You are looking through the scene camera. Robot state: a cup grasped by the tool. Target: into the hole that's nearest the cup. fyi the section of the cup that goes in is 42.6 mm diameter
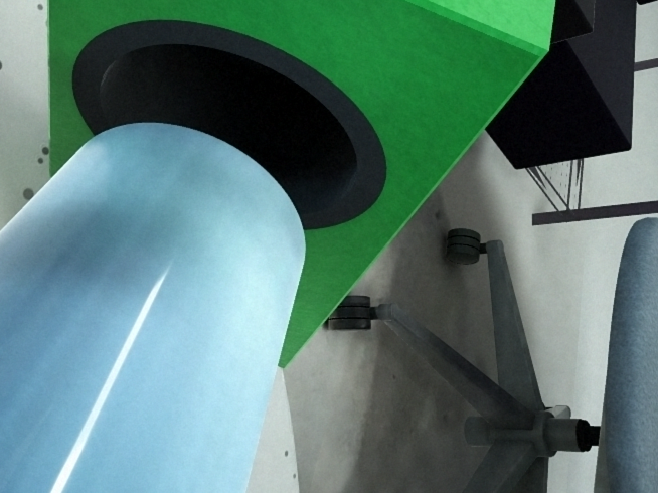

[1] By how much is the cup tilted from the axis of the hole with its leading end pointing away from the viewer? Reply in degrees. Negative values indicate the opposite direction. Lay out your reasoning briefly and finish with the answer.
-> If it were straight, the cup would be seen about 64° from end-on
It's seen about 50° from end-on
Its rear end leans 64 - 50 = 14° toward the viewer, so its leading end points away from the viewer
Answer: +14
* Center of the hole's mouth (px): x=226, y=140
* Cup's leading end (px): x=186, y=219
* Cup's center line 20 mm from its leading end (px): x=129, y=322
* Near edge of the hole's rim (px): x=260, y=63
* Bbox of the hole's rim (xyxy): [100, 44, 356, 215]
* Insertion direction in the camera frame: [0.26, -0.75, 0.61]
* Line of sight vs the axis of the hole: 58 degrees
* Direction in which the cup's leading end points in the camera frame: [0.23, -0.57, 0.79]
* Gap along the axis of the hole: 16.4 mm
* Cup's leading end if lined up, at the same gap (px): x=190, y=223
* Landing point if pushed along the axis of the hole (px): x=223, y=136
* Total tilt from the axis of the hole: 15 degrees
